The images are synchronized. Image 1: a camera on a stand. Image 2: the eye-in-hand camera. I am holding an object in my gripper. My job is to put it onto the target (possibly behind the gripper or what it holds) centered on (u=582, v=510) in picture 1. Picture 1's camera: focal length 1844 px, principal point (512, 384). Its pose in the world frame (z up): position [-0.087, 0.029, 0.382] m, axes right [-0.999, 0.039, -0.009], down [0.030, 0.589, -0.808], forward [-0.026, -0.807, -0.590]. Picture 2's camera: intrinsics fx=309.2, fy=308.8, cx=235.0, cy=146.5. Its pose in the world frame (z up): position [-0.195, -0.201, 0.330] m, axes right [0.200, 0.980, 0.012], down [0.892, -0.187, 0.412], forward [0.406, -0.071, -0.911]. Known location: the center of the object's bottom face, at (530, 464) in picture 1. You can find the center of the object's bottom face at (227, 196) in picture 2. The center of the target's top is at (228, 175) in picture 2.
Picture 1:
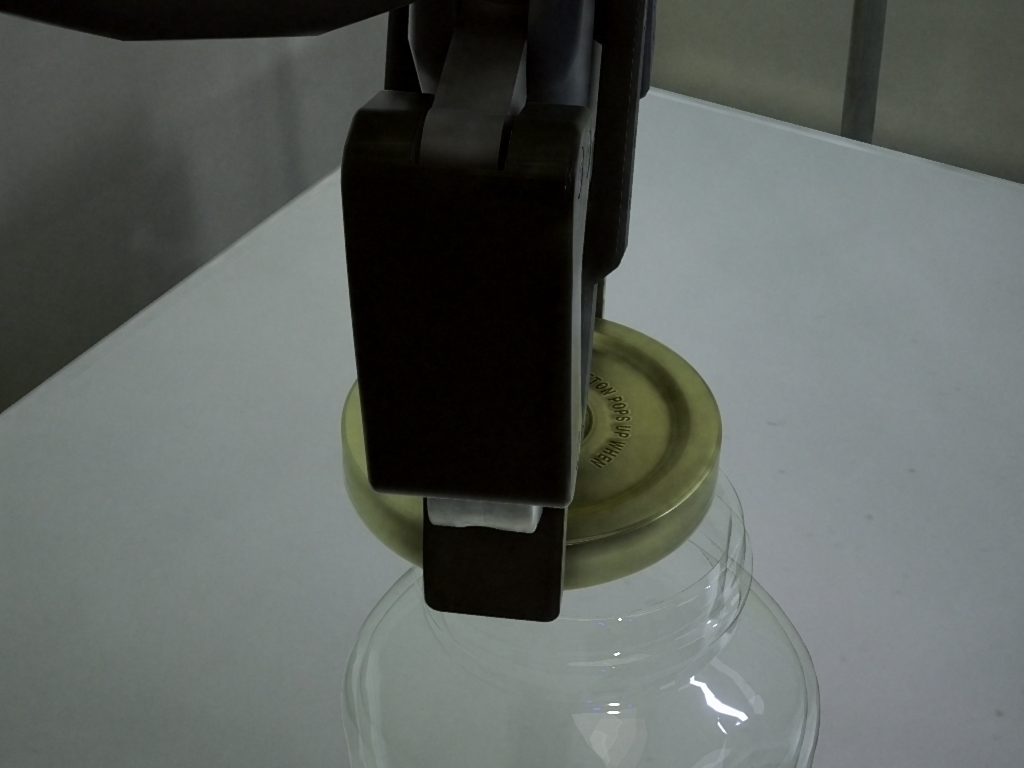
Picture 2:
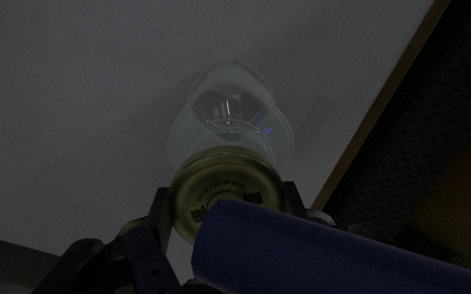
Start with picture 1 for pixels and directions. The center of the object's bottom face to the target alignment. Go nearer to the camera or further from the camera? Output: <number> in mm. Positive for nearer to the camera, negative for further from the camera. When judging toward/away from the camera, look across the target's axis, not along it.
2.1
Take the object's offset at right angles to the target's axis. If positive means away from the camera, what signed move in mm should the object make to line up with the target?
-2.1 mm
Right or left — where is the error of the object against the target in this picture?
Left
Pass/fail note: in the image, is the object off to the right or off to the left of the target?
Off to the left
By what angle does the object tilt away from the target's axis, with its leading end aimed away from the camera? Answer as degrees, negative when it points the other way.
1
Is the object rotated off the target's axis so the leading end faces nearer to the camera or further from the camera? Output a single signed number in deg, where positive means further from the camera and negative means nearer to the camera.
1
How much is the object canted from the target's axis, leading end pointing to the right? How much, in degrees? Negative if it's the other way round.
-1
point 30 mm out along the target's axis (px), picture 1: (585, 373)
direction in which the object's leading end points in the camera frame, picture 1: [-0.01, 0.80, 0.61]
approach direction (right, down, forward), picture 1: [0.01, 0.81, 0.59]
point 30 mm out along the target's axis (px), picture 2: (227, 204)
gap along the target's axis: 8.8 mm
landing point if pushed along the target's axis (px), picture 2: (227, 188)
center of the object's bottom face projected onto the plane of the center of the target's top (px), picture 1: (530, 502)
